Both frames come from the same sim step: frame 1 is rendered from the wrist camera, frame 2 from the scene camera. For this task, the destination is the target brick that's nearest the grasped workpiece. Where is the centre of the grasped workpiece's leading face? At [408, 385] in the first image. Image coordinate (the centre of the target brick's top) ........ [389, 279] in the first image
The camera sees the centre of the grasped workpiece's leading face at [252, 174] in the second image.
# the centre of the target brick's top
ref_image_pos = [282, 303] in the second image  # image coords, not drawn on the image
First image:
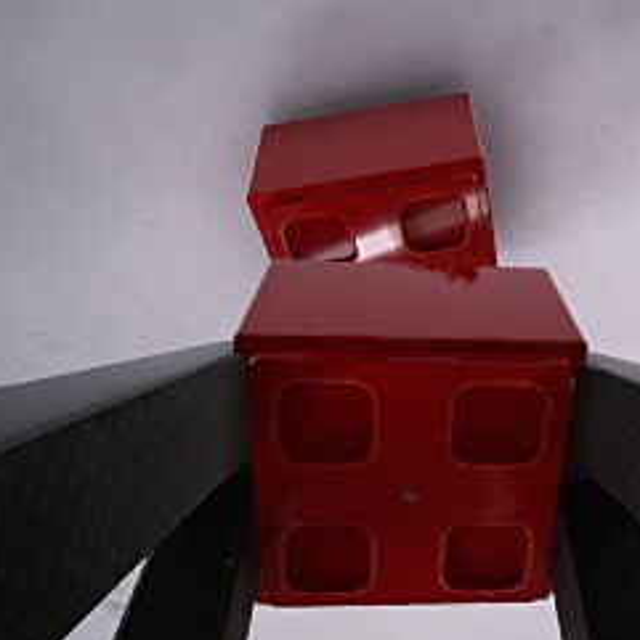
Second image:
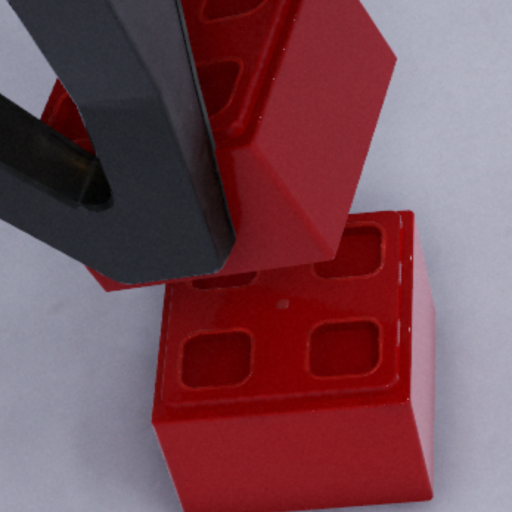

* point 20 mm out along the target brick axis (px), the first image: [392, 382]
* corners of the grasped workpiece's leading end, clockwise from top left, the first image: [267, 258], [550, 267], [523, 490], [281, 490]
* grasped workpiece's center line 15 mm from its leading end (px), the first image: [409, 458]
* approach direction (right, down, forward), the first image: [-0.10, -0.68, 0.72]
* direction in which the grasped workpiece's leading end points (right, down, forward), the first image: [-0.09, -0.43, 0.90]
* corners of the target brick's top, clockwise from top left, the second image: [175, 227], [401, 206], [397, 385], [157, 405]
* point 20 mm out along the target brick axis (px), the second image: [250, 190]
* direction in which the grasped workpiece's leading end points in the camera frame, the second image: [0.45, 0.63, 0.63]
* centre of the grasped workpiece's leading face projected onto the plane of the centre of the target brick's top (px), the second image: [285, 291]
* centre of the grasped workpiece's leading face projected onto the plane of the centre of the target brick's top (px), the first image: [402, 278]

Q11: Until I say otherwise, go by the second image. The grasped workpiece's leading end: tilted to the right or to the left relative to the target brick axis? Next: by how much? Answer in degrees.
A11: 16° right

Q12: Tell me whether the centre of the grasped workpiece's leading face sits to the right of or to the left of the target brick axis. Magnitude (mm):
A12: 1 mm right

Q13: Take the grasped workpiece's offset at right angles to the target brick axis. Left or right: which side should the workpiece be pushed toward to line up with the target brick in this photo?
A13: left

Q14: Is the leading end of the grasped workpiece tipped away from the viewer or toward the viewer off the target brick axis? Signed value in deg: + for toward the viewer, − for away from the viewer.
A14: 6

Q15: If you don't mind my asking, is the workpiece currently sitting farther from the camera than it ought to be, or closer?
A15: farther

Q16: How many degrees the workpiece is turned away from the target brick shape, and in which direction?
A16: 13° clockwise

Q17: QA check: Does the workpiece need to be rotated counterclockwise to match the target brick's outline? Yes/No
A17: Yes
